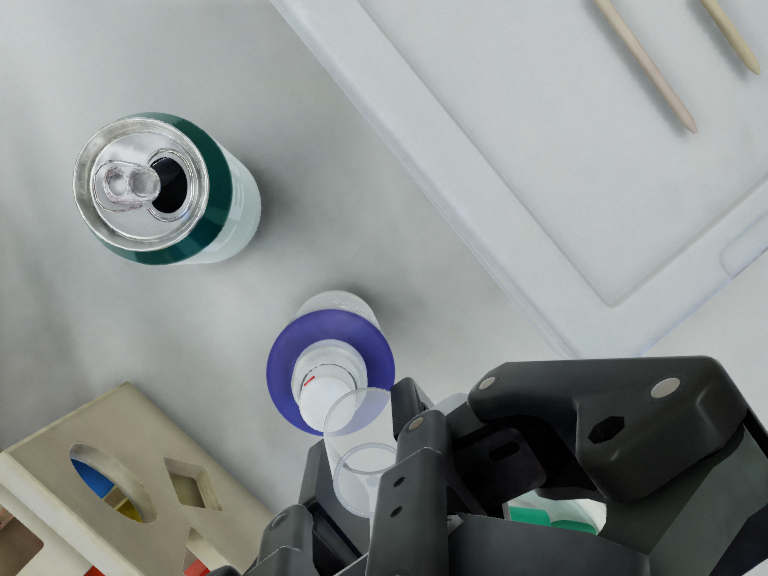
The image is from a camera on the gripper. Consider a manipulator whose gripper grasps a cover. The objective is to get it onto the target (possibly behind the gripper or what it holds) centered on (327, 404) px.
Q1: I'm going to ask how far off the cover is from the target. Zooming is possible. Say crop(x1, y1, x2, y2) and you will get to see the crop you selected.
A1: crop(240, 270, 500, 530)
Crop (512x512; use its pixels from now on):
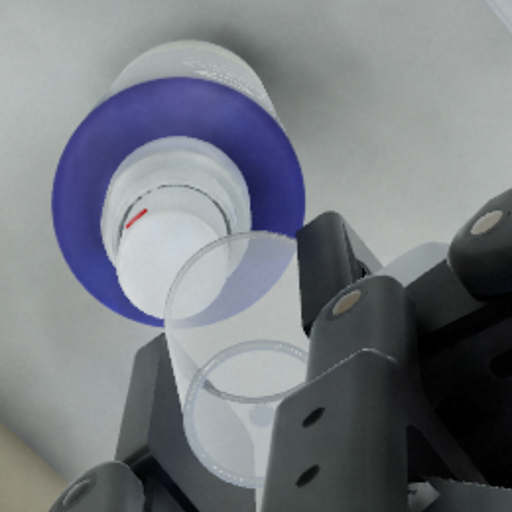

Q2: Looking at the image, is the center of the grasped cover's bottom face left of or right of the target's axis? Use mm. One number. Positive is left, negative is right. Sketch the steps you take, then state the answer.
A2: Leading end at (254, 317), target at (172, 265)
Gap along the axis ≈ 18.7 mm
Pushed straight on, it lands at (250, 285)
Its miss has a component of 78.5 px right
Scale that way ≈ 6.37 px/mm
Offset = 78.5 / 6.37 = 12.3 mm
Answer: -12.3

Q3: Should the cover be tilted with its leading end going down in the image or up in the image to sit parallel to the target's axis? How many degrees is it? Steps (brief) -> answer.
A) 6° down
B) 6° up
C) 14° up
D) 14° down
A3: Leading end at (254, 317)
30 mm back along its center line: (262, 411)
If it were straight, that would be at (263, 384)
The difference has a component of 27.4 px down in the image
At about 8.2 px/mm, that's 27.4 / 8.2 = 3.3 mm
Its rear end leans asin(3.3 / 30) = 6° that way, so its leading end points up in the image
Answer: A

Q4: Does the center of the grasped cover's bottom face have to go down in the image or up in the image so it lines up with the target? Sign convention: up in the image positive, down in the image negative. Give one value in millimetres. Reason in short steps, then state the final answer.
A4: Leading end at (254, 317), target at (172, 265)
Gap along the axis ≈ 18.7 mm
Pushed straight on, it lands at (250, 285)
Its miss has a component of 20.6 px down in the image
Scale that way ≈ 6.29 px/mm
Offset = 20.6 / 6.29 = 3.3 mm
Answer: 3.3
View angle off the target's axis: 13°
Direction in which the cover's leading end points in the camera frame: [-0.05, -0.16, 0.99]
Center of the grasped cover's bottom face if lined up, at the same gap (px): (168, 295)
